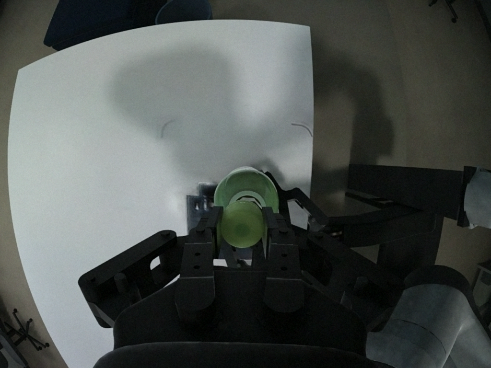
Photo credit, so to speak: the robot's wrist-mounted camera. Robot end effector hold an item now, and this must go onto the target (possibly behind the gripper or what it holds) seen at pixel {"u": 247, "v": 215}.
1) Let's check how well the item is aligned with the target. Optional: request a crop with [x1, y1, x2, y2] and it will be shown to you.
[200, 170, 300, 270]
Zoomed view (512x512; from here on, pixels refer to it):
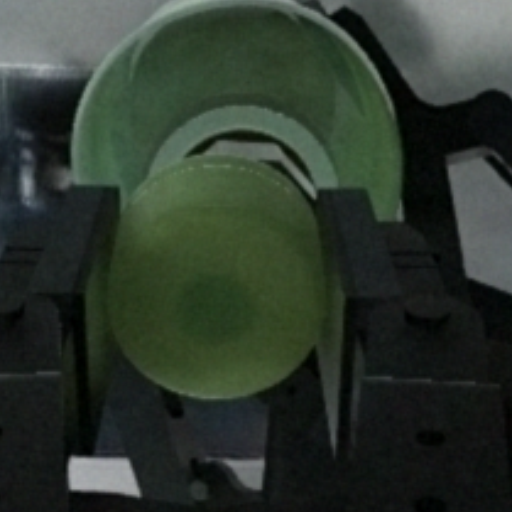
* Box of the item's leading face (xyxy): [116, 154, 319, 338]
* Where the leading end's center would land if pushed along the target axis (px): [217, 233]
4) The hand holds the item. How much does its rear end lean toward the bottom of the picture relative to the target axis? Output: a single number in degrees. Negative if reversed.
10
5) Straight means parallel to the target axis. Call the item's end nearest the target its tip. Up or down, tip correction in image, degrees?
Down 10°
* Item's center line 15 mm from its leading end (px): [216, 298]
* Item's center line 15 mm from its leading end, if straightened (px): [218, 279]
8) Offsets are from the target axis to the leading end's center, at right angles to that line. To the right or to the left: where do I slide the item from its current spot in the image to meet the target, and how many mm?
To the right, 4 mm
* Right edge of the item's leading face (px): [320, 249]
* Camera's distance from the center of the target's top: 16.8 cm
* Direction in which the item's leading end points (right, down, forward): [0.00, -0.28, 0.96]
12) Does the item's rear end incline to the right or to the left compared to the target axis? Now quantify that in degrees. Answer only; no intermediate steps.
Left, 1°
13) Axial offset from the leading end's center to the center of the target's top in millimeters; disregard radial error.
Hard to tell from nearly end-on: about 0 to 12 mm. A look from the side would settle it.
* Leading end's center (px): [217, 249]
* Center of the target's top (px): [244, 231]
